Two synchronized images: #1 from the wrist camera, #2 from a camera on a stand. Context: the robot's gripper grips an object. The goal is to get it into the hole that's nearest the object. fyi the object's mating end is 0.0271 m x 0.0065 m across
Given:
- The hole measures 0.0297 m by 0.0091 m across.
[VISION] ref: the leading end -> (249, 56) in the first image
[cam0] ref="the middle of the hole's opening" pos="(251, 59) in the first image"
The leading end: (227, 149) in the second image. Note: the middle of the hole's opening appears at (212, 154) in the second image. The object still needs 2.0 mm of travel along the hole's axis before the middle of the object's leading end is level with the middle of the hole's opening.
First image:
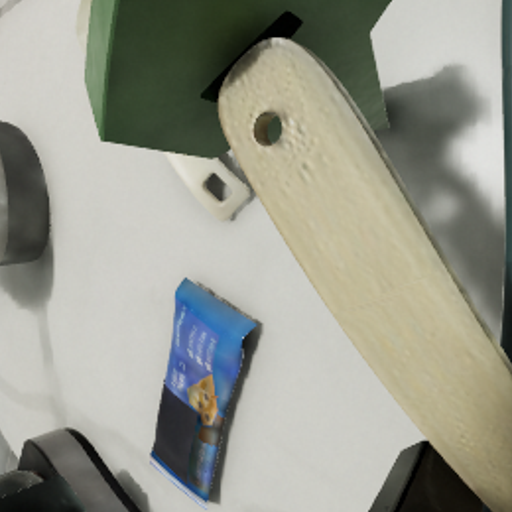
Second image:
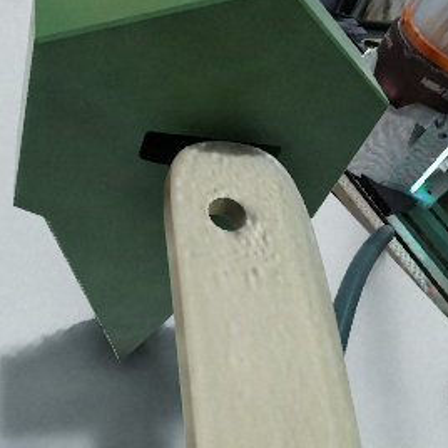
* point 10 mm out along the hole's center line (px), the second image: (222, 190)
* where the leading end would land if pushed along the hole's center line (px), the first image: (246, 50)
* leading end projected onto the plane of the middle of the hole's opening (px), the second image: (225, 142)
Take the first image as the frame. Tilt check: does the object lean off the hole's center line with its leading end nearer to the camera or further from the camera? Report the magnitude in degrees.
6 degrees nearer
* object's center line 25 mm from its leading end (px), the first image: (302, 147)
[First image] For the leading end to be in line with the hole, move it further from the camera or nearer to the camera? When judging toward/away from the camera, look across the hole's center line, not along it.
further
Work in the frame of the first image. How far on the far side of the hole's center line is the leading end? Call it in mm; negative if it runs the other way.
-4
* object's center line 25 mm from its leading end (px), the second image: (245, 256)
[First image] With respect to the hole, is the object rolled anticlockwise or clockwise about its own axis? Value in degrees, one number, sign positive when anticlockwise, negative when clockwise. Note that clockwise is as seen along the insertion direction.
1
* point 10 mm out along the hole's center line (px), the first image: (268, 90)
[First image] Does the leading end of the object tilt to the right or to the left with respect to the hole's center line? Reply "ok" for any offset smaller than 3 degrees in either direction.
ok
